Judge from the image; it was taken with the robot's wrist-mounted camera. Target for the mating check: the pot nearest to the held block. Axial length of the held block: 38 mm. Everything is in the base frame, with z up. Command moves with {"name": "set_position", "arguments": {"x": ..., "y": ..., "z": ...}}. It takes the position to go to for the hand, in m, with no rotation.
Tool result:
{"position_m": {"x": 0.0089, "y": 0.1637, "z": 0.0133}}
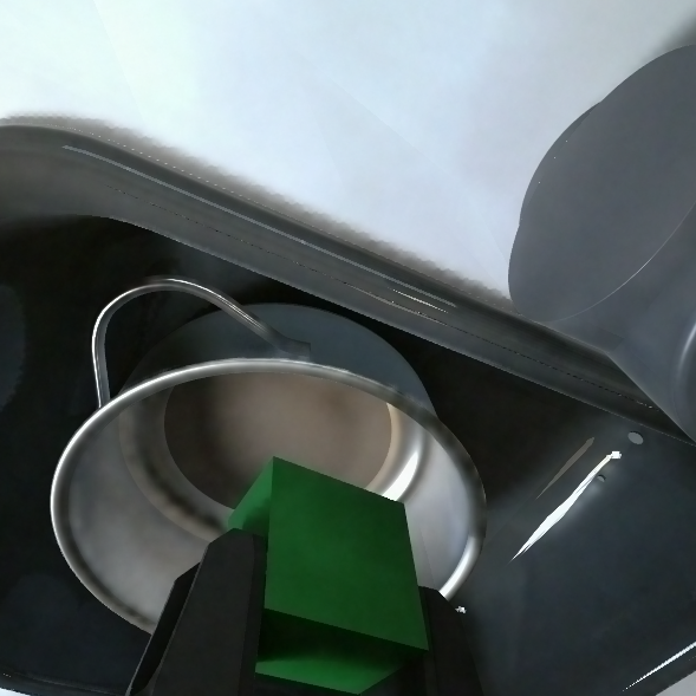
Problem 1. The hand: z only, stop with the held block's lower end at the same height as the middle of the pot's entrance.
{"name": "set_position", "arguments": {"x": 0.0089, "y": 0.1637, "z": 0.0083}}
